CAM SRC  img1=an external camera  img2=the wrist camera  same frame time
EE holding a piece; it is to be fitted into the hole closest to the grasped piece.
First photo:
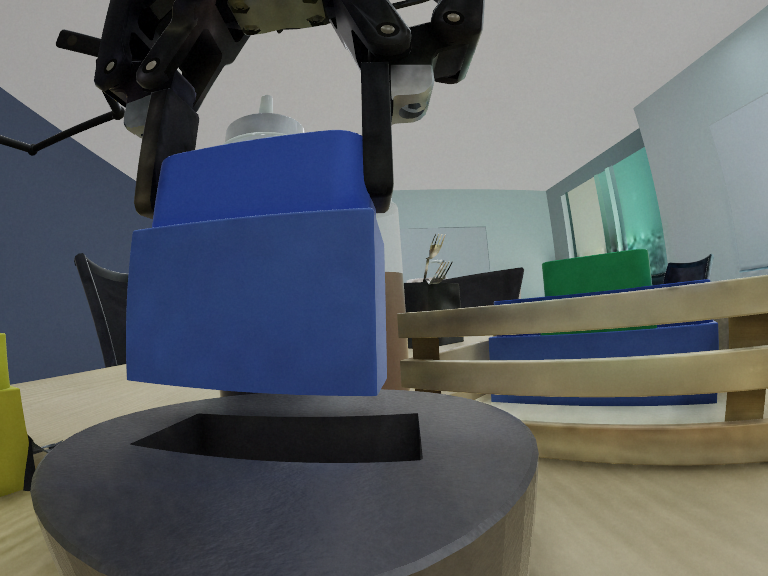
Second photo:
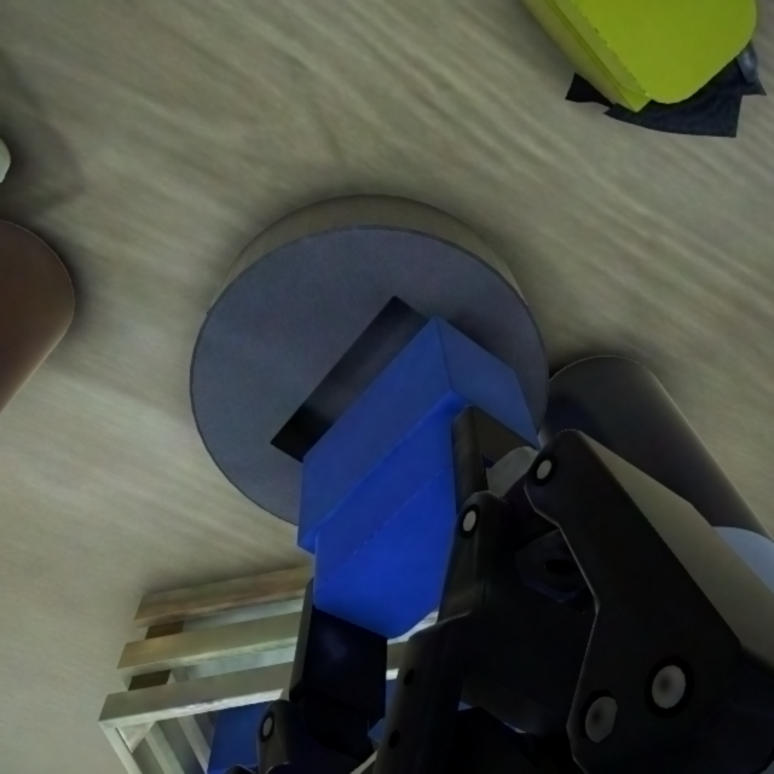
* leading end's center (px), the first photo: [258, 382]
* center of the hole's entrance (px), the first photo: [279, 434]
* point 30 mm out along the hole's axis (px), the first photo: [267, 305]
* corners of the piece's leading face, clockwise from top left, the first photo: [125, 380], [190, 371], [387, 377], [377, 396]
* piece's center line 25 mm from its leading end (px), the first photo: [257, 283]
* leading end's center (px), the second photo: [405, 416]
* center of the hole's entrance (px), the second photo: [370, 400]
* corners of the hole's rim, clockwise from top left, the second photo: [394, 294], [478, 355], [350, 492], [269, 443]
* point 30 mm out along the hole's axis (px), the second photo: [371, 454]
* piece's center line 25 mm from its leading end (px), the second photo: [412, 469]
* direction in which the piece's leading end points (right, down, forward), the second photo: [-0.05, -0.54, 0.84]
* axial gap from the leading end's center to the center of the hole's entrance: 11.1 mm
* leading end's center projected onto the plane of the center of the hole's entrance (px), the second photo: [404, 397]
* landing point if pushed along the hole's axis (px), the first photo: [263, 425]
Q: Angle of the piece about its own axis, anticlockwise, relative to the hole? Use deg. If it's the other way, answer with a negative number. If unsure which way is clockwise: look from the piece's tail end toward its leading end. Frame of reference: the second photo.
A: -1
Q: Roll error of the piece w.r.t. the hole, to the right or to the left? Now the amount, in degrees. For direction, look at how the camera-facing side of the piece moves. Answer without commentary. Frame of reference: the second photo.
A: 1 degree right
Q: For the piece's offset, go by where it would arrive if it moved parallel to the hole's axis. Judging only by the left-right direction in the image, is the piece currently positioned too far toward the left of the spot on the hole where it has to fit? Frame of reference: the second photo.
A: No
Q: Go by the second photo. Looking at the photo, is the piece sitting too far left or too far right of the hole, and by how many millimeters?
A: Too far right, 10.4 mm
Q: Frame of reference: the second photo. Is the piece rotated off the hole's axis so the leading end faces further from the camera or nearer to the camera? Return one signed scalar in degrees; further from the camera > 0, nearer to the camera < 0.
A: -4
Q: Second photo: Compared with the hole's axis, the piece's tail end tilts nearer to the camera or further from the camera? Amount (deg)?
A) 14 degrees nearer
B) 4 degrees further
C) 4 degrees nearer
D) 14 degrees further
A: B
